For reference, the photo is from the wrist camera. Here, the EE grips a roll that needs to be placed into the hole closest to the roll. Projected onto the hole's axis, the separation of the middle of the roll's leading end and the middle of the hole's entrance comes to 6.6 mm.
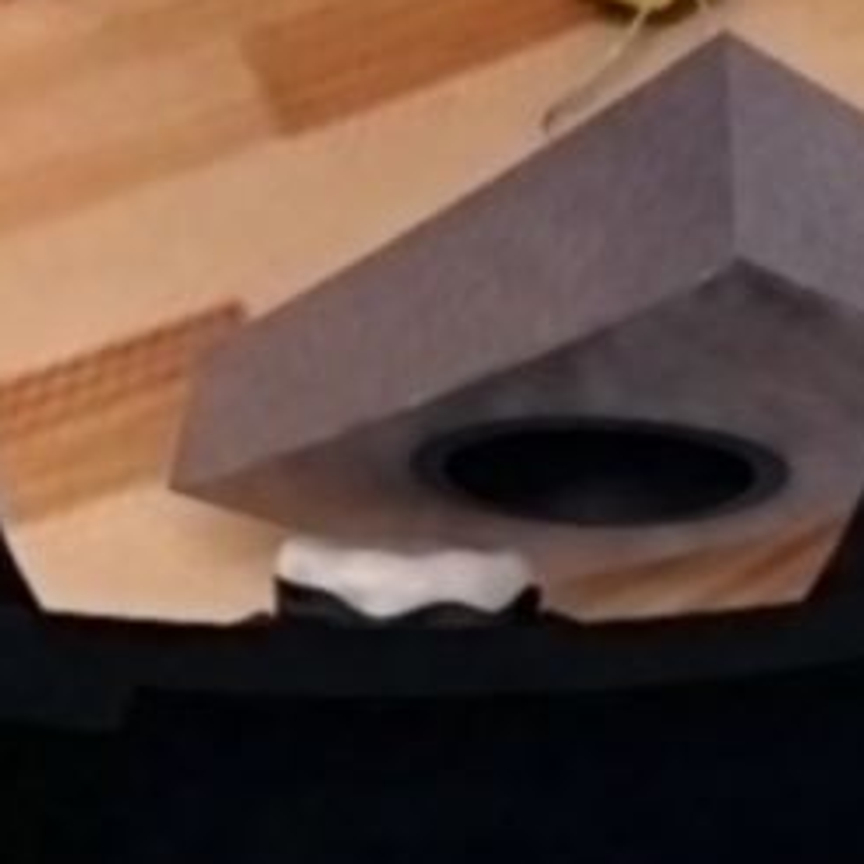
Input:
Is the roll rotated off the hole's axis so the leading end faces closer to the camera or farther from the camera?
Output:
closer

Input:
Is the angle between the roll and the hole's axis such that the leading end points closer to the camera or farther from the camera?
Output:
closer

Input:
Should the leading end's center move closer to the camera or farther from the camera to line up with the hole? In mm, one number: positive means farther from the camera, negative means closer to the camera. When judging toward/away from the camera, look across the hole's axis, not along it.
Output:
-12

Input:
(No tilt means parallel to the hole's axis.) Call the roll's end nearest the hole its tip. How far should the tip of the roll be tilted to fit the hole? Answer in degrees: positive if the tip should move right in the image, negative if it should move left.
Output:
+4°

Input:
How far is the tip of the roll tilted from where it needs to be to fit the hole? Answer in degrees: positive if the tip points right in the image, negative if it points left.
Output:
-4°

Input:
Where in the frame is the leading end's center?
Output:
x=407, y=539

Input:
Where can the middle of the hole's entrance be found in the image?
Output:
x=598, y=479

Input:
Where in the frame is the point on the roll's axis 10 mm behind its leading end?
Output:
x=404, y=614

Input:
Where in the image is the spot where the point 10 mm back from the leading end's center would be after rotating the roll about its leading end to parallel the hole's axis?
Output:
x=397, y=612

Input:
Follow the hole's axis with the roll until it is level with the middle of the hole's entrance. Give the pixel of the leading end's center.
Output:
x=414, y=492
